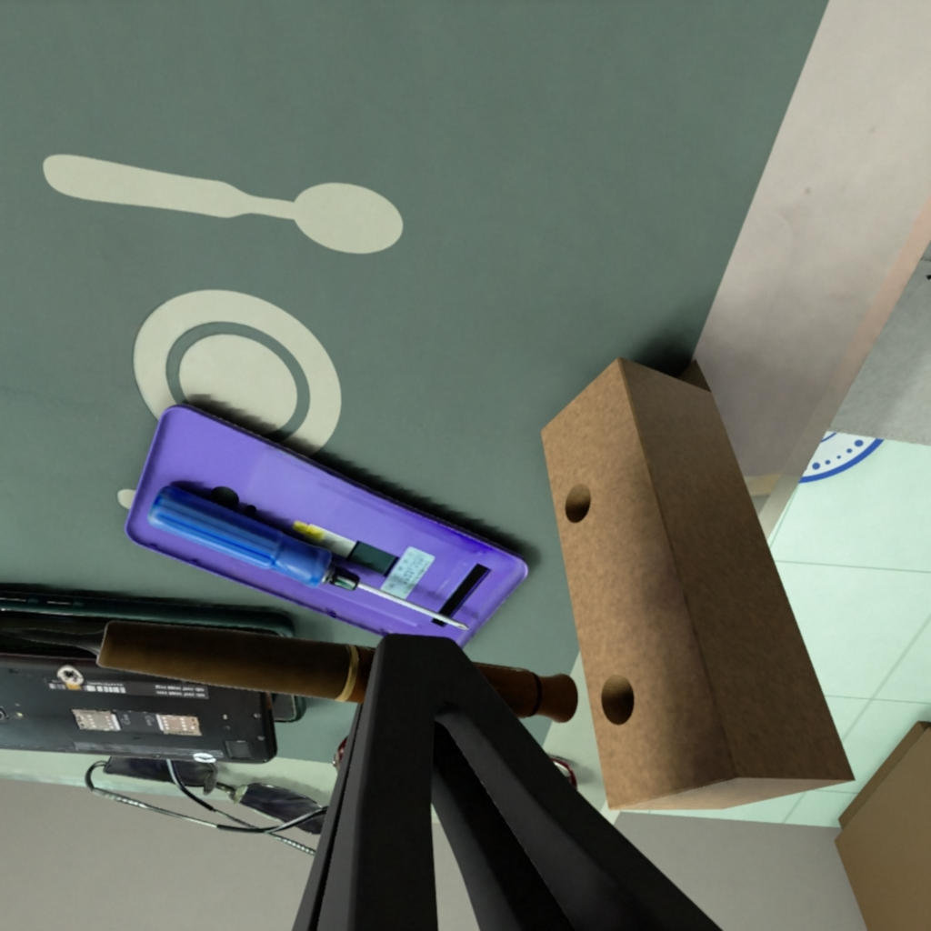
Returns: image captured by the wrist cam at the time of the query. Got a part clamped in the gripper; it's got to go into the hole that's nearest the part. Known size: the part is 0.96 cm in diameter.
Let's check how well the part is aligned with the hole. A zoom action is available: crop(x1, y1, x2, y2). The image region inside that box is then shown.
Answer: crop(430, 540, 750, 860)
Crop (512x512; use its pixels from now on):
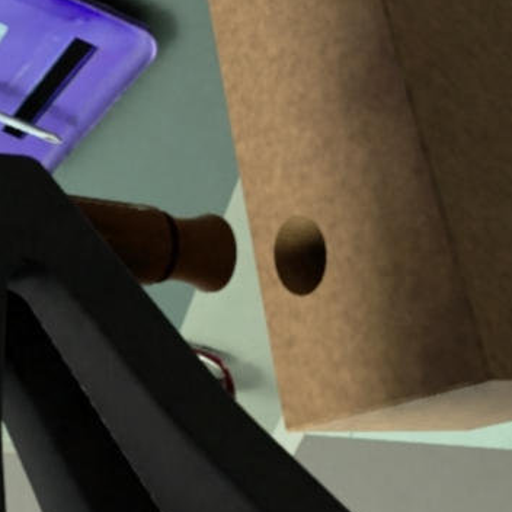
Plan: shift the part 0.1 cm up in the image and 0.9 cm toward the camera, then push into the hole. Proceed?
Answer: Not yet. That move goes the wrong way. Shift the part 0.1 cm up in the image and 0.9 cm away from the camera. Then push it straight in.
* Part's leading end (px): [215, 253]
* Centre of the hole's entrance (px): [299, 254]
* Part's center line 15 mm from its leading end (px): [117, 241]
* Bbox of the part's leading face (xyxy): [192, 214, 240, 293]
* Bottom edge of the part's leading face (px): [213, 293]
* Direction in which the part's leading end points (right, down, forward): [0.86, 0.25, 0.45]
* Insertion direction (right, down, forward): [0.86, 0.23, 0.46]
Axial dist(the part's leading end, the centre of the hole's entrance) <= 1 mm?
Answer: No
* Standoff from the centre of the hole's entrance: 2.3 cm
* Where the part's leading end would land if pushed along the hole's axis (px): [347, 265]
